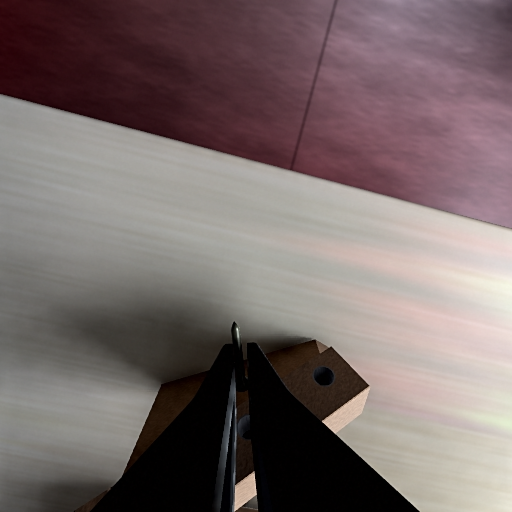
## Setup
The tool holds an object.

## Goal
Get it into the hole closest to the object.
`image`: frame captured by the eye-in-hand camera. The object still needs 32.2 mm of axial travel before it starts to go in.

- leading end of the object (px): [242, 385]
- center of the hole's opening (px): [248, 426]
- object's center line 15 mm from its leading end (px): [237, 348]
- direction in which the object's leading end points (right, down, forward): [0.08, 0.91, 0.41]
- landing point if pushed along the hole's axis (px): [249, 426]
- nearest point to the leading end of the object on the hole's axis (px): [241, 384]
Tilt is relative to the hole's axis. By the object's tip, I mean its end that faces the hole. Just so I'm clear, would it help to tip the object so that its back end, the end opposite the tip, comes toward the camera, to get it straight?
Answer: Yes
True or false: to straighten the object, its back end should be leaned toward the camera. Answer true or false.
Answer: true
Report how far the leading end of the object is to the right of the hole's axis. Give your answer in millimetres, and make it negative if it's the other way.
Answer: 0
